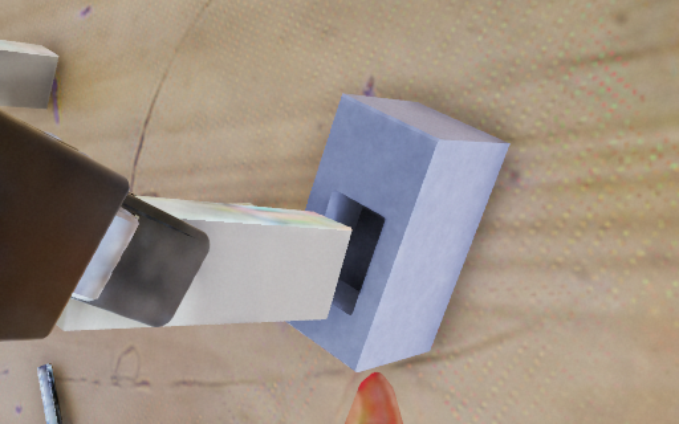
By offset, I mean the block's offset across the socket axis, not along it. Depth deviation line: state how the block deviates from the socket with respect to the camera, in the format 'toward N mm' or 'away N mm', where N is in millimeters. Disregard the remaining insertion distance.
away 2.4 mm

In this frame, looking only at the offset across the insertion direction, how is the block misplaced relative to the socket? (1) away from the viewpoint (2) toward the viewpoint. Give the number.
1

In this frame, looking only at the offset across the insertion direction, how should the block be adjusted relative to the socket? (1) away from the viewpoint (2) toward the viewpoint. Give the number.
2

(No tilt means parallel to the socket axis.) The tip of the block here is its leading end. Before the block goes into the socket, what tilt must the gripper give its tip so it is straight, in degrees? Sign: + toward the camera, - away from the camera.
-1.8°

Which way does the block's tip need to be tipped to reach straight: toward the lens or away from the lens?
Away from the lens, by 1.8°.

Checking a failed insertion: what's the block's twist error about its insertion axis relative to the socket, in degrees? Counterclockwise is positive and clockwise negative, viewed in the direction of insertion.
7.3°

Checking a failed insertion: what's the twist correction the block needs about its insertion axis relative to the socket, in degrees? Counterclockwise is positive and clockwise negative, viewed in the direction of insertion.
-7.3°

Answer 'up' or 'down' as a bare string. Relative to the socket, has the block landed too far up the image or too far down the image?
down

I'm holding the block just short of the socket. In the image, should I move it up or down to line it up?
up

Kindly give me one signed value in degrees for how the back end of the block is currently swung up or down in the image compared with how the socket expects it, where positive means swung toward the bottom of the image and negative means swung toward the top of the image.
-6.3°
